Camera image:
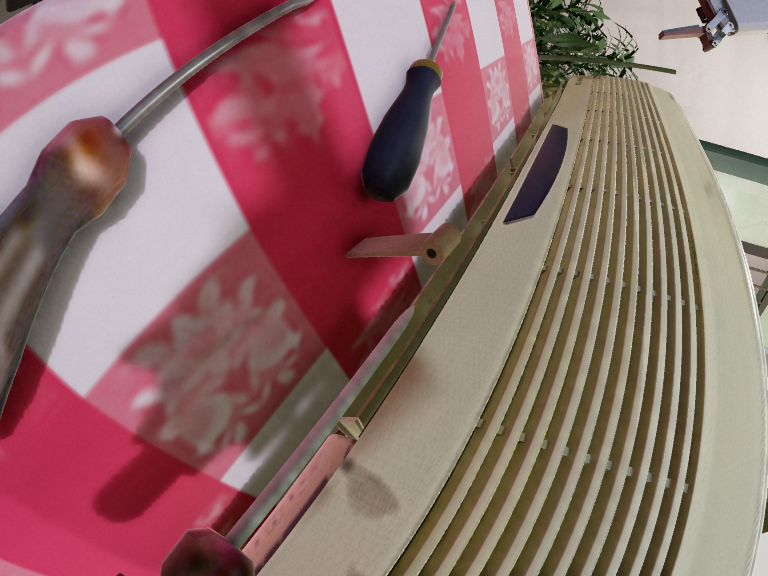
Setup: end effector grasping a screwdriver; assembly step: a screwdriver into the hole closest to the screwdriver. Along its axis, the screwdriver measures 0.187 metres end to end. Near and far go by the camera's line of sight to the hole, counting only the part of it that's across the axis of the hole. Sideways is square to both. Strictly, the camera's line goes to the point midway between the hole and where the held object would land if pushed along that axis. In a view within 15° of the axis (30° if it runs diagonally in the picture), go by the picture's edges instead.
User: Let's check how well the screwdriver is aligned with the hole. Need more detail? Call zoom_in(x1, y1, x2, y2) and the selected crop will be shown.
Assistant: zoom_in(340, 190, 500, 350)
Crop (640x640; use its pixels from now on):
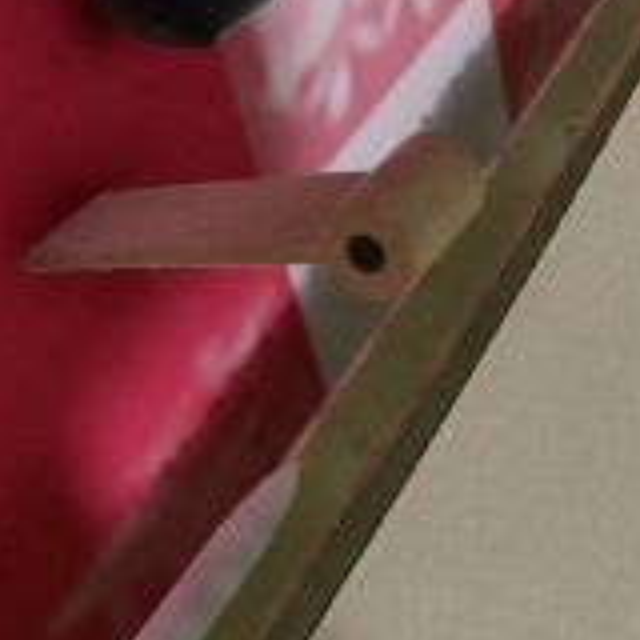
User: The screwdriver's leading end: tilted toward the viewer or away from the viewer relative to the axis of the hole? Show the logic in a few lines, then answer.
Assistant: If it were straight, the screwdriver would be seen about 51° from end-on
It's seen about 45° from end-on
Its rear end leans 51 - 45 = 6° toward the viewer, so its leading end points away from the viewer
So: Away
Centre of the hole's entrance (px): (365, 253)
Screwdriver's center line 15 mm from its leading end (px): (227, 559)
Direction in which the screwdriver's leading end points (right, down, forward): [0.47, -0.53, 0.70]
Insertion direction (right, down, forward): [0.56, -0.56, 0.61]
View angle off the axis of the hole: 43°
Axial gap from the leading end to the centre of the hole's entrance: 32.9 mm
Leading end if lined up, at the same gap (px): (210, 416)
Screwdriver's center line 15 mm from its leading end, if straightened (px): (212, 561)
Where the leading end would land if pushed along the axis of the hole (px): (442, 292)
